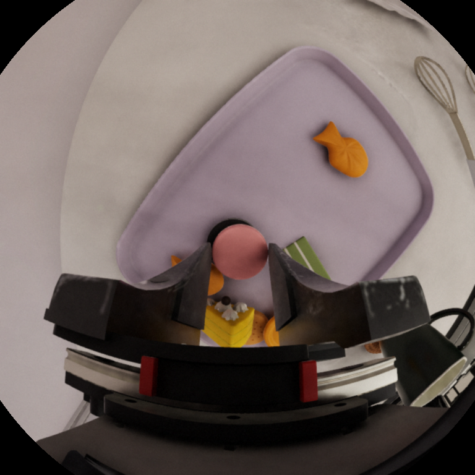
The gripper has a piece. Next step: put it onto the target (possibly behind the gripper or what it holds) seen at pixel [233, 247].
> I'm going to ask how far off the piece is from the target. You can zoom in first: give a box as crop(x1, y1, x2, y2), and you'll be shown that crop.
crop(190, 200, 300, 310)
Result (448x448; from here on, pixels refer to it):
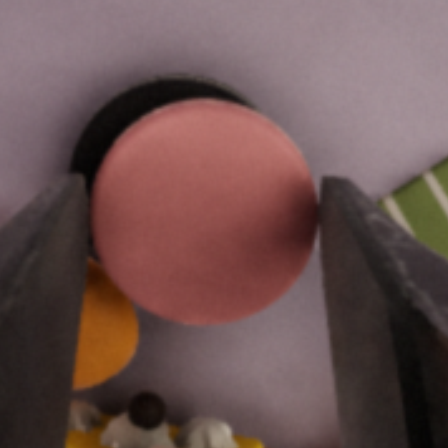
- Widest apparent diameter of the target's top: 221 px
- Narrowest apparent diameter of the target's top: 206 px
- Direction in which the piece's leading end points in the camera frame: [0.03, -0.20, 0.98]
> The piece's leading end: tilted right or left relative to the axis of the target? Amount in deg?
Left, 1°
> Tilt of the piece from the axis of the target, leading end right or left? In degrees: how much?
Left, 1°
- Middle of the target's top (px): [176, 192]
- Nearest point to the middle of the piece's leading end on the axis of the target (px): [174, 200]
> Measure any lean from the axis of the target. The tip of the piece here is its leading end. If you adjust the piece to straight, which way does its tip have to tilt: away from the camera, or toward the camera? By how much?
Toward the camera, 4 degrees
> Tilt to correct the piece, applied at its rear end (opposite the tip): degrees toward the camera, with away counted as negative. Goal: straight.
-4°
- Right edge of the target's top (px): [285, 213]
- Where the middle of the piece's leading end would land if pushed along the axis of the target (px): [205, 198]
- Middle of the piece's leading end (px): [204, 206]
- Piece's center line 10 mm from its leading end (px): [203, 219]
